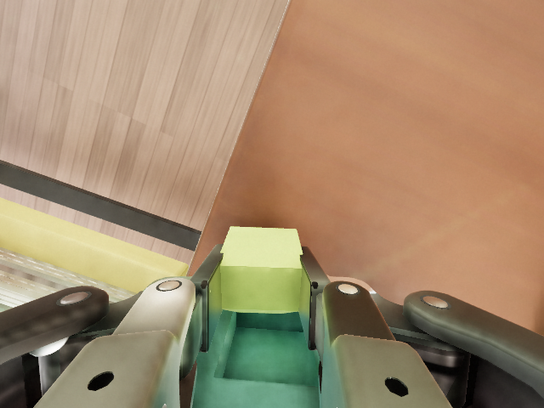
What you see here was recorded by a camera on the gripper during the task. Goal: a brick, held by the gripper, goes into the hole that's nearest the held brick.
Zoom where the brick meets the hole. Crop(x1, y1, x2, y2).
crop(130, 138, 400, 408)
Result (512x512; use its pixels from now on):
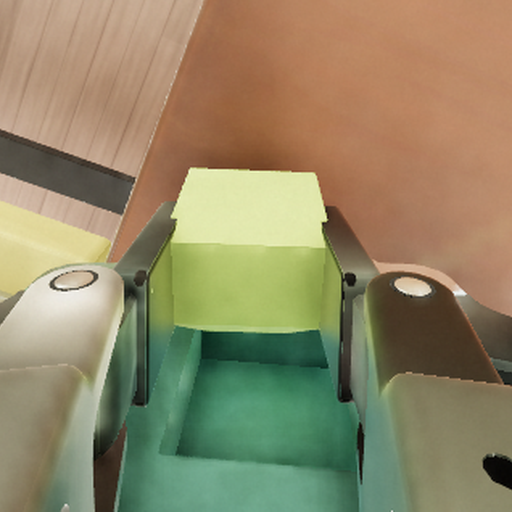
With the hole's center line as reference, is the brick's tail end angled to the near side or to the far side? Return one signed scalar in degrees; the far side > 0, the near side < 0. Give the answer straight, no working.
-5
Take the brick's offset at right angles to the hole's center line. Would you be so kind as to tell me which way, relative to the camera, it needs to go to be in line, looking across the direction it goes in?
Toward the camera
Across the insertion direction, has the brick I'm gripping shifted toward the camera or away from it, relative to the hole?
It has shifted away from the camera.
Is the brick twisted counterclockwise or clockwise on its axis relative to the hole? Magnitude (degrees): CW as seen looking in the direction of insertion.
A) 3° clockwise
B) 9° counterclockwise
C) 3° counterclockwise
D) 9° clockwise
C
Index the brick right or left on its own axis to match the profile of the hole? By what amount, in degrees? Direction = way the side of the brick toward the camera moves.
Left, 3°
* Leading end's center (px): x=247, y=289
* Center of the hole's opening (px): x=271, y=374
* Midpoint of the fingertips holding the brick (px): x=251, y=244
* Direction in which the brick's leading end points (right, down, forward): [-0.05, 0.94, 0.33]
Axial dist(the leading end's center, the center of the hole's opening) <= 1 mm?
No
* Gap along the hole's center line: 6.5 mm
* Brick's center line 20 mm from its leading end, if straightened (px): x=251, y=212
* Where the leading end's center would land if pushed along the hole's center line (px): x=246, y=313
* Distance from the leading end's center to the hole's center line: 18.9 mm
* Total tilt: 5°
